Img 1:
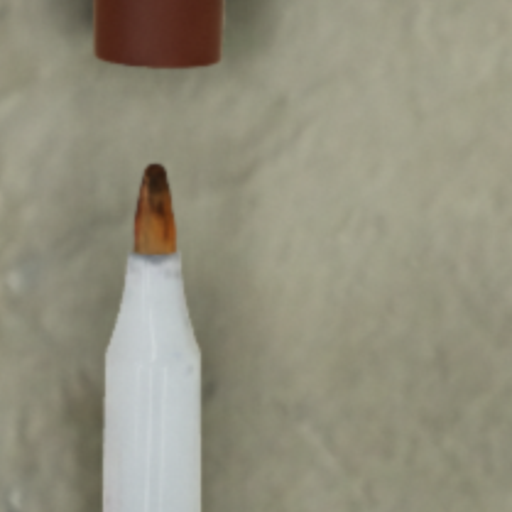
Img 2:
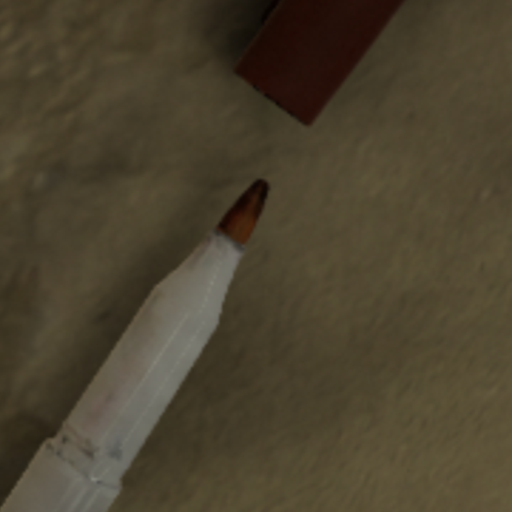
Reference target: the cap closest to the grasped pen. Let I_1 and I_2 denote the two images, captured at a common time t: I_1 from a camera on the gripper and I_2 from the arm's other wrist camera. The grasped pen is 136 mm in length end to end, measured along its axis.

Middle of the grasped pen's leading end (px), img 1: (154, 163)
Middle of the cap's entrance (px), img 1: (158, 57)
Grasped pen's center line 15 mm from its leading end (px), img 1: (153, 343)
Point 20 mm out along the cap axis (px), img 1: (153, 284)
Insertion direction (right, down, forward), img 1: [0.05, -0.94, -0.33]
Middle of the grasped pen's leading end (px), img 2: (265, 180)
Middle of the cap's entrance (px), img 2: (270, 99)
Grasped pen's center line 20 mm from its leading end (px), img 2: (165, 337)
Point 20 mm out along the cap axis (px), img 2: (164, 242)
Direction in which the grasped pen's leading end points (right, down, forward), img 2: [0.53, -0.85, -0.07]
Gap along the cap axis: 7 mm
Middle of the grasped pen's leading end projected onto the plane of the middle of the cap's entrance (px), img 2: (306, 124)
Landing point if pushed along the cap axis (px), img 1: (156, 72)
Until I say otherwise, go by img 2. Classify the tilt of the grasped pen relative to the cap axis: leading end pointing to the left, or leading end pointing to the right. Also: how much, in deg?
5° left
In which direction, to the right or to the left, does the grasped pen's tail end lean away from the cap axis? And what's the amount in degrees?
5° right
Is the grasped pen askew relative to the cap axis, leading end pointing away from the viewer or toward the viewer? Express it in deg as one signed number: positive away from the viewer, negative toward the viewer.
4
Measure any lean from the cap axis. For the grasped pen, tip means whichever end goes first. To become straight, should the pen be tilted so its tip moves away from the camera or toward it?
It should be tilted so its tip moves toward the camera.
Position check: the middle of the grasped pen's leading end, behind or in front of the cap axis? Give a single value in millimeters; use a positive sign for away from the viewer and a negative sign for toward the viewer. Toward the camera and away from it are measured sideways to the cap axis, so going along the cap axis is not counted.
-6
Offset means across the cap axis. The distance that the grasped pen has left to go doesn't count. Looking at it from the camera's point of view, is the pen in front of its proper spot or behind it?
front
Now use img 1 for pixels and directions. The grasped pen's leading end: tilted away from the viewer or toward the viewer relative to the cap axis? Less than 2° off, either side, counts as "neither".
Away
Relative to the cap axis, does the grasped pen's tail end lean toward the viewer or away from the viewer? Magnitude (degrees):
6° toward
